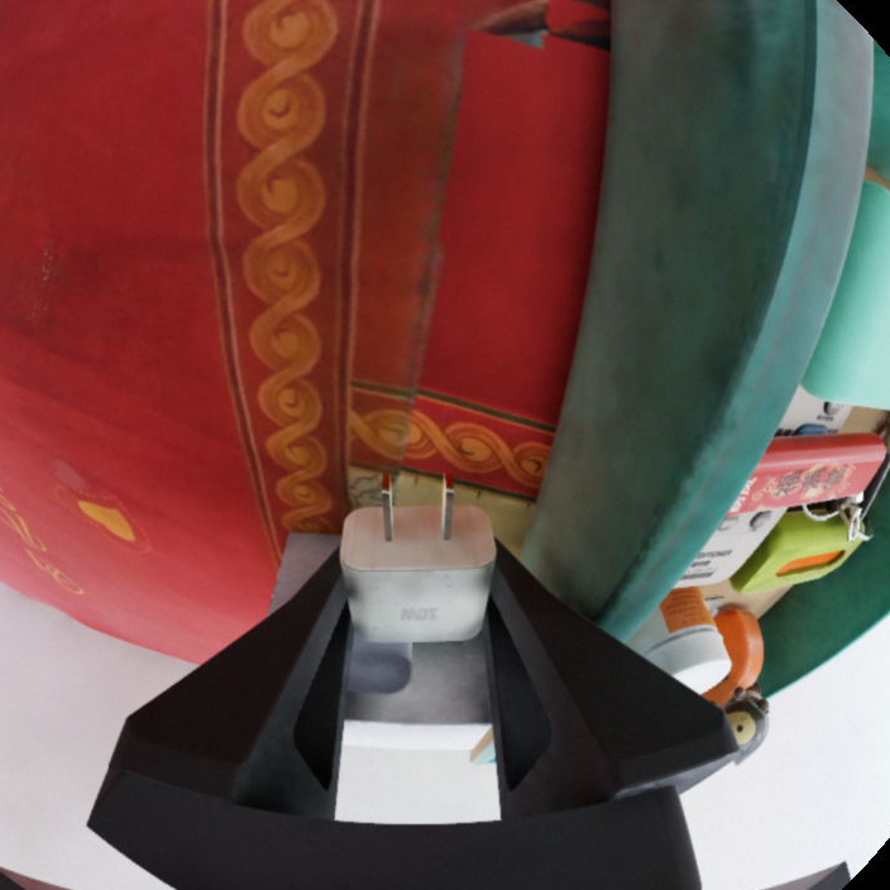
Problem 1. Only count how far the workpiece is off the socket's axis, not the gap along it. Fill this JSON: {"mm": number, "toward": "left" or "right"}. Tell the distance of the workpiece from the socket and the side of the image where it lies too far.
{"mm": 21.3, "toward": "right"}
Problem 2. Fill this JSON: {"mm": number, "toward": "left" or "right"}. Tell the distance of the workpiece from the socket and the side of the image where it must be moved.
{"mm": 21.3, "toward": "left"}
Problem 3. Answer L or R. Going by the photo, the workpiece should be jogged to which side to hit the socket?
L
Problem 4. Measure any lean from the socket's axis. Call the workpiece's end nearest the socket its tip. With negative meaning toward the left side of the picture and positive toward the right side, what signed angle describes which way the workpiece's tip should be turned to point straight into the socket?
+2°
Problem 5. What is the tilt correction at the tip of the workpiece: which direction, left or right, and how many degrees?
Right, 2°
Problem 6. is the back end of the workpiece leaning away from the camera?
yes
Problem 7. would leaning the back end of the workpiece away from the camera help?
no
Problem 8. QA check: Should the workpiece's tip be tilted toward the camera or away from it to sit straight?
The tip should be tilted 9° away from the camera.
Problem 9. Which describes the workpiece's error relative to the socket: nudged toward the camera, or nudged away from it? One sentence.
It's nudged away from the camera.
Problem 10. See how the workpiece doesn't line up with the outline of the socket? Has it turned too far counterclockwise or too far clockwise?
counterclockwise
